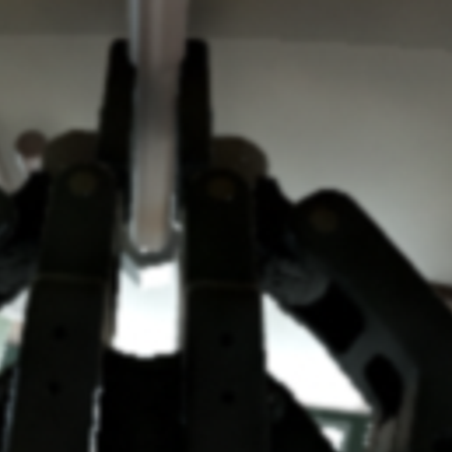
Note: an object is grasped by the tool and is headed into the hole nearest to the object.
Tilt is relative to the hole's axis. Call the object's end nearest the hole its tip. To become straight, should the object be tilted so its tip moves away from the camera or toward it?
It should be tilted so its tip moves away from the camera.

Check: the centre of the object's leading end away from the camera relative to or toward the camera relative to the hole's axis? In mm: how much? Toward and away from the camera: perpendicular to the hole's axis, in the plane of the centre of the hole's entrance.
4 mm toward

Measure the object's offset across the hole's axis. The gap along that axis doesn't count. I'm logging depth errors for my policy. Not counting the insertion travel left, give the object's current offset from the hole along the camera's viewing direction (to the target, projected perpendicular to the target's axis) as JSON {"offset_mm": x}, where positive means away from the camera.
{"offset_mm": -4}

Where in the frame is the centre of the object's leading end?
[150, 237]

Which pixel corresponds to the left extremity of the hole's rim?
[130, 239]

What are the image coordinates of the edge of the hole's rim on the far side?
[149, 221]

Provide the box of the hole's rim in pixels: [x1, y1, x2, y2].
[130, 222, 168, 257]

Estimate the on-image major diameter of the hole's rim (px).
38

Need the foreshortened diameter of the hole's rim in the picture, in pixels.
35

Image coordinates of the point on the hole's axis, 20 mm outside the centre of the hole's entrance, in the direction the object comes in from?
[149, 215]

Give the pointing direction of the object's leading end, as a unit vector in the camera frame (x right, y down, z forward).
[0.00, 0.64, 0.77]

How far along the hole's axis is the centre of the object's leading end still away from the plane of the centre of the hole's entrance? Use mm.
Unclear from this far: probably 0 to 20 mm. A closer look would help.

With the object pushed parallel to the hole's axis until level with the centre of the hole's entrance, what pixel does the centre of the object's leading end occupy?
[150, 249]
